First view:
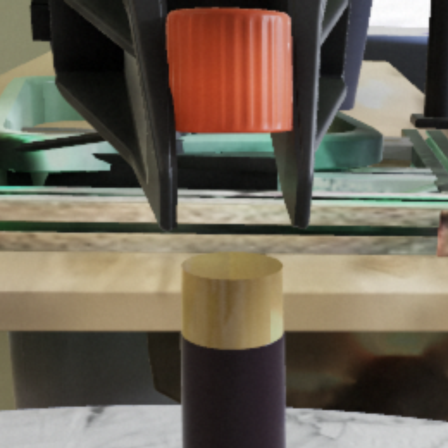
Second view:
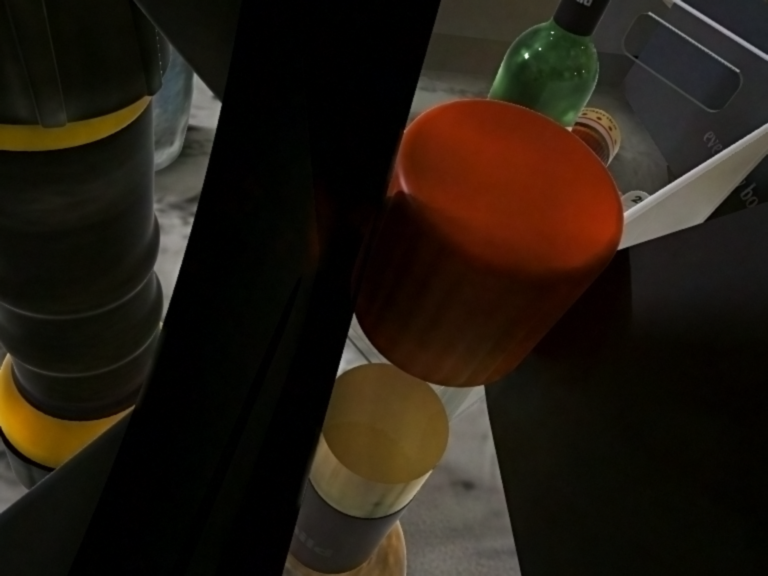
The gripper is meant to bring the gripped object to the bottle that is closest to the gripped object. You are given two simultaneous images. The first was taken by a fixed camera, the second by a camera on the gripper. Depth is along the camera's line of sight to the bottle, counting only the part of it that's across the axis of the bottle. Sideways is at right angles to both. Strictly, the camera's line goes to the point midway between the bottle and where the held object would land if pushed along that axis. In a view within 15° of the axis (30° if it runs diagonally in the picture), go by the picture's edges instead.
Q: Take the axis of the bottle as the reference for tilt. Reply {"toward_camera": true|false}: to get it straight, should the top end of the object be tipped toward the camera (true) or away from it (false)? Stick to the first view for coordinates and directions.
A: {"toward_camera": true}

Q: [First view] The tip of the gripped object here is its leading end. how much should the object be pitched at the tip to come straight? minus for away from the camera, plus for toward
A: -5.1°

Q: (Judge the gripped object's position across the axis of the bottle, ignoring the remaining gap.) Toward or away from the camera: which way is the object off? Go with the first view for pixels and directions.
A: Toward the camera

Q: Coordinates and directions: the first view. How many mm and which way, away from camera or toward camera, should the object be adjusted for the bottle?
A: 2 mm away from the camera.

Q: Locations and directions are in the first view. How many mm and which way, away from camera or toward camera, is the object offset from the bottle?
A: 2 mm toward the camera.
